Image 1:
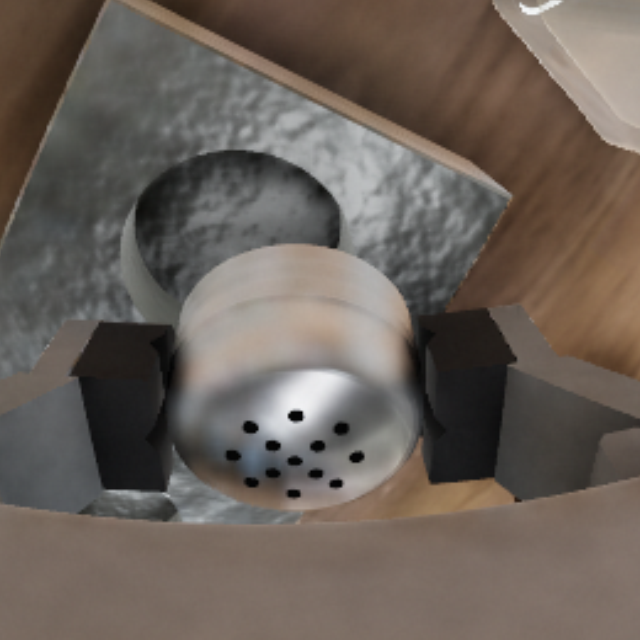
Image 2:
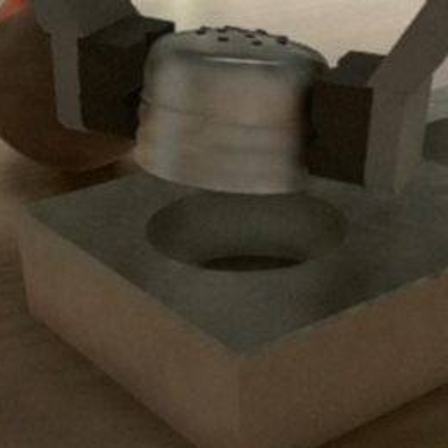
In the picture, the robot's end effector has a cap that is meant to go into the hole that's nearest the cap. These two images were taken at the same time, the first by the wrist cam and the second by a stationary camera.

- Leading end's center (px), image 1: [294, 342]
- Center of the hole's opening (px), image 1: [236, 262]
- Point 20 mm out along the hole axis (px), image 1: [235, 331]
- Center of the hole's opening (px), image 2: [246, 225]
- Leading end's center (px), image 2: [229, 164]
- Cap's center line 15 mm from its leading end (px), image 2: [238, 77]
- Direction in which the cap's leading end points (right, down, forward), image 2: [-0.10, 0.91, 0.39]
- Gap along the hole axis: 6.0 mm
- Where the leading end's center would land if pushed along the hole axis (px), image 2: [230, 196]
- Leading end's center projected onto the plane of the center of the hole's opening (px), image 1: [291, 322]
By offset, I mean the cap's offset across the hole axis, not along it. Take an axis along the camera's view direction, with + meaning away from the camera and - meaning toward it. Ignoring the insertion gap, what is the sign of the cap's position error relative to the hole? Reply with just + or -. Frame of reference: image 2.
+
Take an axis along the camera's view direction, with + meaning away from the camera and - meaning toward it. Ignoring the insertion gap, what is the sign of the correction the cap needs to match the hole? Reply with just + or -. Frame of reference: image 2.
-
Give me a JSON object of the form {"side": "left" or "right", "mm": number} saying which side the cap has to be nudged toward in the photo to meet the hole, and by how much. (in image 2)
{"side": "right", "mm": 2.6}
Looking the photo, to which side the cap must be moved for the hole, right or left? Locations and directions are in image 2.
Right
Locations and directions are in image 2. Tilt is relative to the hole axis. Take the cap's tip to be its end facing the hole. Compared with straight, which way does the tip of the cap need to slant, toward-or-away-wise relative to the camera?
Away from the camera
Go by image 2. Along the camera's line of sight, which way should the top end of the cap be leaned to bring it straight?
Toward the camera
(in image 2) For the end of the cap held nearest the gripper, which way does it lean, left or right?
right
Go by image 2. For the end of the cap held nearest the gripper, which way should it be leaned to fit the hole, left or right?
left
